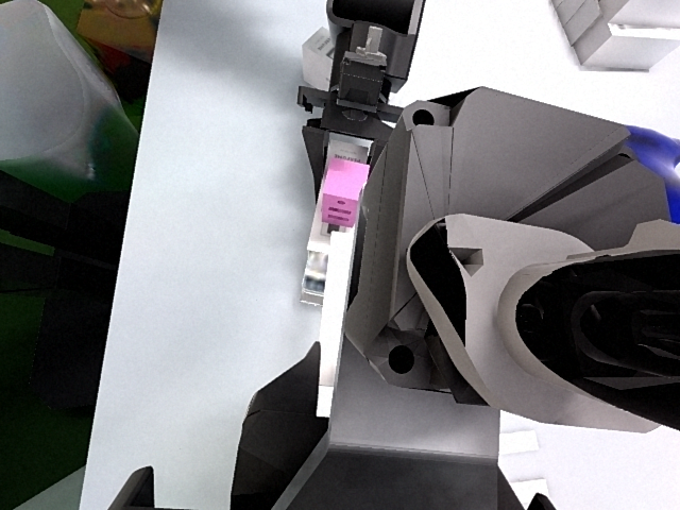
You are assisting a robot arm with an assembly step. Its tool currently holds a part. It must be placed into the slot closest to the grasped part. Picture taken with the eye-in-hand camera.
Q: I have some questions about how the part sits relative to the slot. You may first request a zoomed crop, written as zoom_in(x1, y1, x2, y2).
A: zoom_in(300, 190, 430, 320)
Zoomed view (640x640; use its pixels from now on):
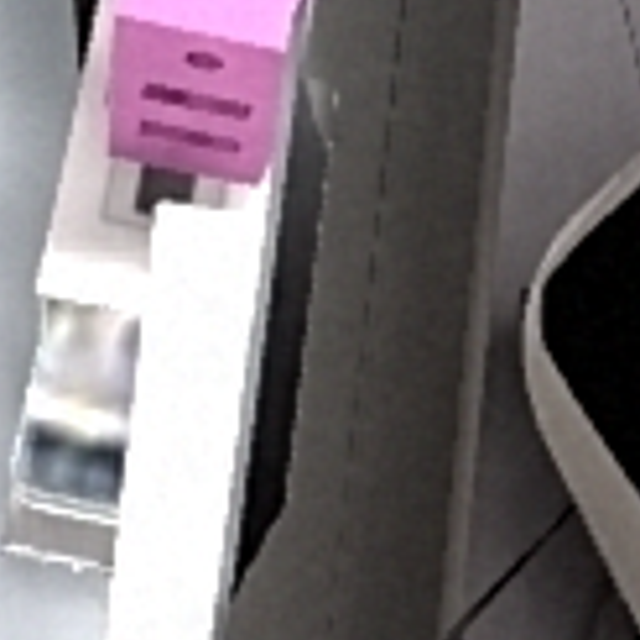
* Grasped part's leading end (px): [203, 213]
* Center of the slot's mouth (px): [195, 101]
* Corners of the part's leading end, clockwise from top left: [157, 200], [252, 214], [249, 225], [155, 212]
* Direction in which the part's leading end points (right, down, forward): [0.07, -0.83, 0.56]
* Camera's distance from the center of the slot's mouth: 21.6 cm
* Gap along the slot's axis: 19.9 mm
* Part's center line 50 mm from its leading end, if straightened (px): [144, 510]
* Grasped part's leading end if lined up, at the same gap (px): [173, 208]
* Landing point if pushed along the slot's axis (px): [225, 105]
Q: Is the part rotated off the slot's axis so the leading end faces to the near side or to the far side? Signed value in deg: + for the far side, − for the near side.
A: 18
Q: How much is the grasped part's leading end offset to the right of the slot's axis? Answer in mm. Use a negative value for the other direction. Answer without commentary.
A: 5.1
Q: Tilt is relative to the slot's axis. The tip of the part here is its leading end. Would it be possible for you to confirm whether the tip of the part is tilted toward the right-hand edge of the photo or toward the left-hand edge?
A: It is tilted toward the left-hand edge.
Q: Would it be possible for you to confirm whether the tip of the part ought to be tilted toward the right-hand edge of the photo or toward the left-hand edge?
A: It ought to be tilted toward the right-hand edge.
